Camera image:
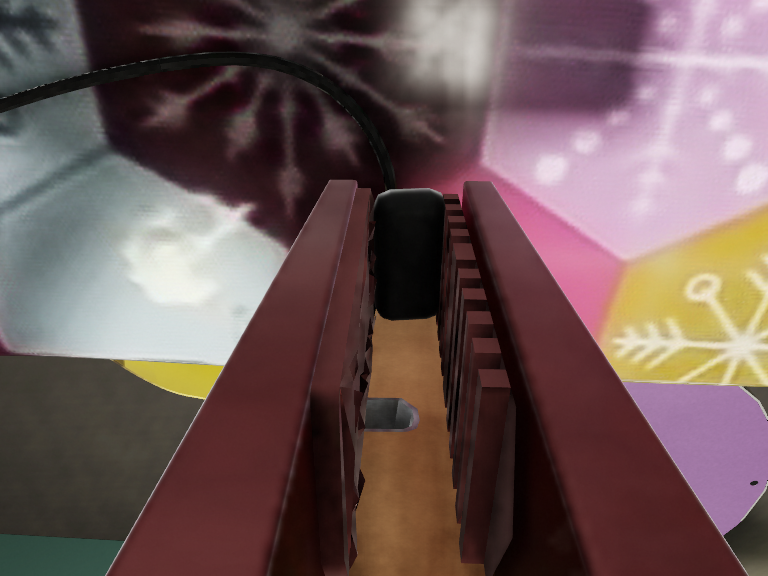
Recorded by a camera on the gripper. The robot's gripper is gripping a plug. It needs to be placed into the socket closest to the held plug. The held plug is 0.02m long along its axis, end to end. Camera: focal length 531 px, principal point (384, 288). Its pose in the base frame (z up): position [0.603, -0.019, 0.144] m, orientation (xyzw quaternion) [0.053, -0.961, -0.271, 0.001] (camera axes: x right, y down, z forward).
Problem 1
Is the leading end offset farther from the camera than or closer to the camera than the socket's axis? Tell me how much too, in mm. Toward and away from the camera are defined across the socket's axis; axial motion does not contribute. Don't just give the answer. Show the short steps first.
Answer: Leading end at (407, 314), socket at (382, 414)
Gap along the axis ≈ 20.9 mm
Pushed straight in, it lands at (392, 414)
Its miss has a component of 1.3 px farther from the camera
Scale that way ≈ 4.18 px/mm
Offset = 1.3 / 4.18 = 0.3 mm
So: 0.3 mm farther
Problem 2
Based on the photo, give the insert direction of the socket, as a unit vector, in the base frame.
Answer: [0.00, 1.00, 0.00]
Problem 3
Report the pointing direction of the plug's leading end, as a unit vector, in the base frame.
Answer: [-0.10, 0.99, 0.00]
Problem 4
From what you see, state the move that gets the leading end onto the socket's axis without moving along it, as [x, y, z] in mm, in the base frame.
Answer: [1.7, 0.0, 0.2]
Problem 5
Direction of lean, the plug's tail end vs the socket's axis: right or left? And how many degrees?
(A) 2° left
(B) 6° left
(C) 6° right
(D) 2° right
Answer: B
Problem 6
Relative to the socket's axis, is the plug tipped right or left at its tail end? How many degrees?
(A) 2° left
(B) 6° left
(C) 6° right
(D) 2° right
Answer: B
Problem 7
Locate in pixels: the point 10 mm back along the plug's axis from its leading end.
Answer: (409, 256)
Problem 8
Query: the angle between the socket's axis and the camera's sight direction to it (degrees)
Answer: 45
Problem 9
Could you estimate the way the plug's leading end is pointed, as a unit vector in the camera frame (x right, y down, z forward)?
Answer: [0.00, 0.85, 0.52]
